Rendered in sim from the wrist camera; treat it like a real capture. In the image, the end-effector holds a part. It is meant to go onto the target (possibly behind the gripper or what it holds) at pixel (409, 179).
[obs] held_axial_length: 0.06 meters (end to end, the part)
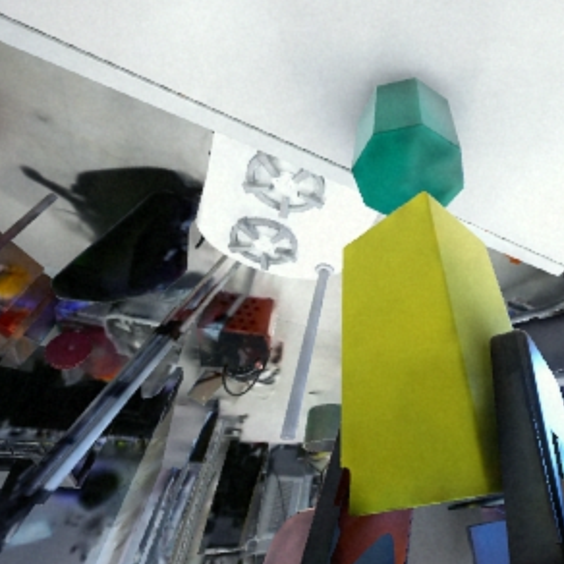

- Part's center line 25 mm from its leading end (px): [428, 323]
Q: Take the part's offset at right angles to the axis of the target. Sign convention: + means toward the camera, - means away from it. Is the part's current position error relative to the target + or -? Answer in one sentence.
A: The error is -.
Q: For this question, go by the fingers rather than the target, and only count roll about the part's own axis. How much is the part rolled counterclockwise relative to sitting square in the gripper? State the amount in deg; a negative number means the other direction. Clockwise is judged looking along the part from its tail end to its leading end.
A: 6
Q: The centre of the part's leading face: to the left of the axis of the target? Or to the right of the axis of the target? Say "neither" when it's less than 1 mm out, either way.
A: neither
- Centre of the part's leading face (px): [415, 244]
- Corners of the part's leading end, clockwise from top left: [340, 247], [424, 188], [485, 241], [409, 284]
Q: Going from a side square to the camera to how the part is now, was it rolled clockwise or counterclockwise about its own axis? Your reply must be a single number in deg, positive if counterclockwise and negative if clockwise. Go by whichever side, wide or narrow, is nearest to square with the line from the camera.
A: 33
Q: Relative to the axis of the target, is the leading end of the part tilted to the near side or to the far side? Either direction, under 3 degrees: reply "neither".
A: Near side
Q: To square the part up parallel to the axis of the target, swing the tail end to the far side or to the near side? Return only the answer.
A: Near side
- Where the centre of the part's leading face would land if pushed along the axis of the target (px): [411, 184]
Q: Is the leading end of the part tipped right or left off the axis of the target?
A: Left
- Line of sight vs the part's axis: 51 degrees
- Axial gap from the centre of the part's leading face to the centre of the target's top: 29.6 mm
